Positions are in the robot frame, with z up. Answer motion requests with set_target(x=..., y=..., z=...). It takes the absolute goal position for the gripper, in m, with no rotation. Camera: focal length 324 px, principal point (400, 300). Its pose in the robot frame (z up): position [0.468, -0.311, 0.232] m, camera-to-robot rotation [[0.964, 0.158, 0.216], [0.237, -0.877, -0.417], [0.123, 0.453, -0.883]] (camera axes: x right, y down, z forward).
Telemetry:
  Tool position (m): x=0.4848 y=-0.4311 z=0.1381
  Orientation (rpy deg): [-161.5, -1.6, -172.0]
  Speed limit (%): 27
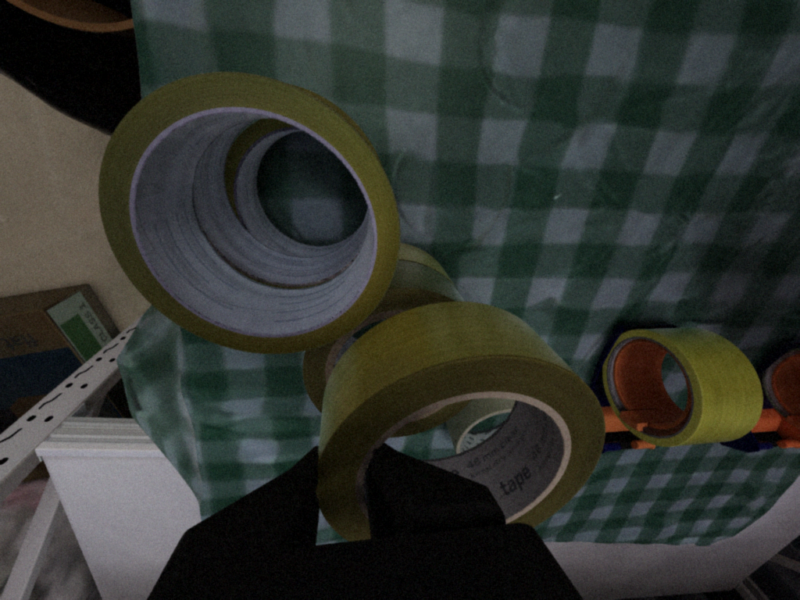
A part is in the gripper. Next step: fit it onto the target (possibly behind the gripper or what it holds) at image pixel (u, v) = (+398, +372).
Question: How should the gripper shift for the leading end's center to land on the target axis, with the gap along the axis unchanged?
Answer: set_target(x=0.4696, y=-0.4410, z=0.1381)
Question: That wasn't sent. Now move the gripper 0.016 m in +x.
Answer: set_target(x=0.5008, y=-0.4311, z=0.1381)
